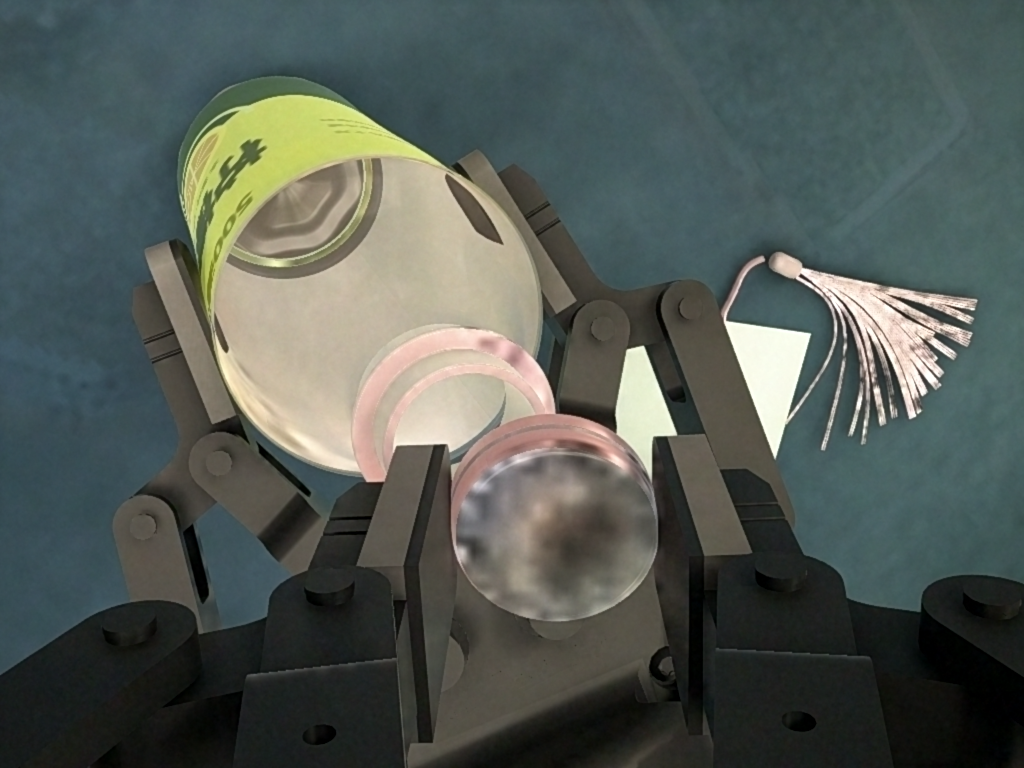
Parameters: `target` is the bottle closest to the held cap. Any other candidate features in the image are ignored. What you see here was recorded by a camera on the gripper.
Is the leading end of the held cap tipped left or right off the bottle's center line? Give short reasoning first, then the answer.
Leading end at (551, 505)
10 mm back along its center line: (552, 544)
If it were straight, that would be at (572, 537)
The difference has a component of 19.5 px left
At about 7.42 px/mm, that's 19.5 / 7.42 = 2.6 mm
Its rear end leans asin(2.6 / 10) = 15° that way, so its leading end points right
Answer: Right
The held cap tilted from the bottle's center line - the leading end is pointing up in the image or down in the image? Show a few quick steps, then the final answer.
Leading end at (551, 505)
10 mm back along its center line: (552, 544)
If it were straight, that would be at (572, 537)
The difference has a component of 5.9 px down in the image
At about 6.94 px/mm, that's 5.9 / 6.94 = 0.9 mm
Its rear end leans asin(0.9 / 10) = 5° that way, so its leading end points up in the image
Answer: Up
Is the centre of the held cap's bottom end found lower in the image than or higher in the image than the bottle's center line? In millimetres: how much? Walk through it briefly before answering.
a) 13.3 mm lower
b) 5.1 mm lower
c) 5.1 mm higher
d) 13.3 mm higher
Leading end at (551, 505), bottle at (468, 445)
Gap along the axis ≈ 12.1 mm
Pushed straight on, it lands at (528, 472)
Its miss has a component of 32.7 px down in the image
Scale that way ≈ 6.35 px/mm
Offset = 32.7 / 6.35 = 5.1 mm
Answer: b
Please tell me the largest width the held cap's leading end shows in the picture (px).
205 px
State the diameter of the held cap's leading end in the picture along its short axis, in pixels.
178 px
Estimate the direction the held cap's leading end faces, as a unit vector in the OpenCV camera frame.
[0.02, -0.40, 0.92]
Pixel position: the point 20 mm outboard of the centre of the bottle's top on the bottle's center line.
(501, 501)
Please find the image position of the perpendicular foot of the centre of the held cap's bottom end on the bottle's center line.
(487, 477)
